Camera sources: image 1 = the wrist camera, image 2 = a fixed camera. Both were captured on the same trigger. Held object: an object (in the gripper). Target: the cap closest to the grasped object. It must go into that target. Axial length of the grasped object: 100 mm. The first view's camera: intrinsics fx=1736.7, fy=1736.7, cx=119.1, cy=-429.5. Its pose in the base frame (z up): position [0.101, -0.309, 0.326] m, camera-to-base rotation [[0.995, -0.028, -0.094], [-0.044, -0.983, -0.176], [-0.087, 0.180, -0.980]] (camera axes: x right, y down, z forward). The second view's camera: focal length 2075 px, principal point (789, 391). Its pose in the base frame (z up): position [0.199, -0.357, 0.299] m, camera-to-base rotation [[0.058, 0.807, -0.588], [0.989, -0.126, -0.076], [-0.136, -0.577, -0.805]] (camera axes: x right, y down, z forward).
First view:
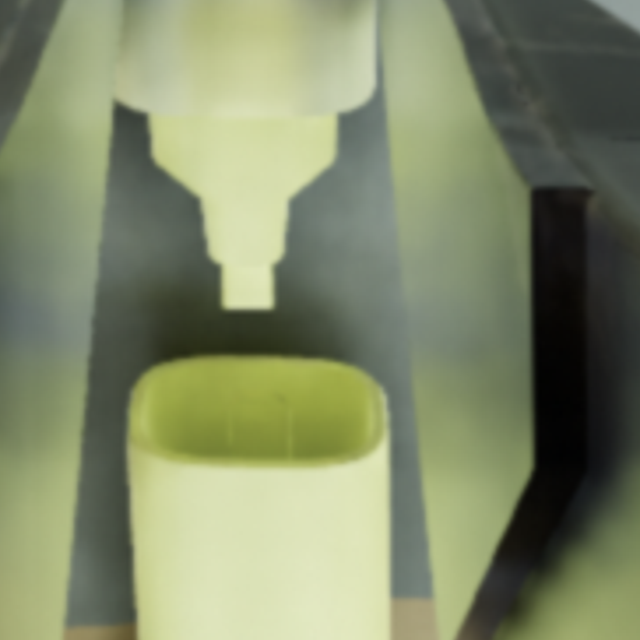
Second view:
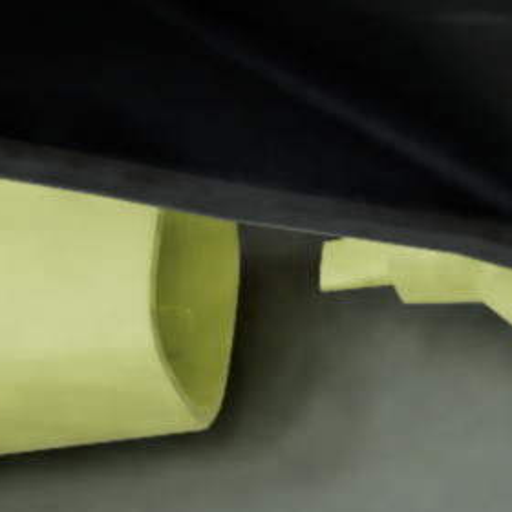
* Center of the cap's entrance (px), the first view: (256, 409)
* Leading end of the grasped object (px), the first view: (247, 305)
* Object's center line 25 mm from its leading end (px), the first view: (241, 53)
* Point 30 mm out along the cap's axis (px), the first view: (246, 105)
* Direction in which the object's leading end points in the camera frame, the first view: [0.04, 0.98, 0.20]
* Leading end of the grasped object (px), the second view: (323, 266)
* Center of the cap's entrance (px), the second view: (197, 275)
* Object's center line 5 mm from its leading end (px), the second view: (386, 257)
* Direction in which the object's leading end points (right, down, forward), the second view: [-0.99, 0.13, 0.10]
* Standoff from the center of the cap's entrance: 9.4 mm
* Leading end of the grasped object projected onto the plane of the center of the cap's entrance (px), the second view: (205, 282)
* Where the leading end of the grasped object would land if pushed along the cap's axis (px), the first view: (250, 397)
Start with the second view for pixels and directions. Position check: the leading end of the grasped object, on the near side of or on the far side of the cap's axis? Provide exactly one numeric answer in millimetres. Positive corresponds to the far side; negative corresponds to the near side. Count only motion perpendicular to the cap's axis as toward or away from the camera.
1.6
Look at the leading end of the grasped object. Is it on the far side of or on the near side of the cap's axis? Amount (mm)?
Far side, 1.6 mm
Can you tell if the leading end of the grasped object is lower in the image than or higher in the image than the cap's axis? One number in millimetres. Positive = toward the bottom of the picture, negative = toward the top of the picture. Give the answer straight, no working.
0.6
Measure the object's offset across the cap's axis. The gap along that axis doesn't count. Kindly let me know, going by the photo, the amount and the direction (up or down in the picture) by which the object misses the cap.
Down, 0.6 mm
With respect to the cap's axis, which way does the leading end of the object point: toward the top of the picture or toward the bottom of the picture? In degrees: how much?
Down, 0.3 degrees
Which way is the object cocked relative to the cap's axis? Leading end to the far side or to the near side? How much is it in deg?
Far side, 1.2 degrees
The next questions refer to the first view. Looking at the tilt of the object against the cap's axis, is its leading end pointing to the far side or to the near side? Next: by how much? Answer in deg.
Far side, 1.1 degrees
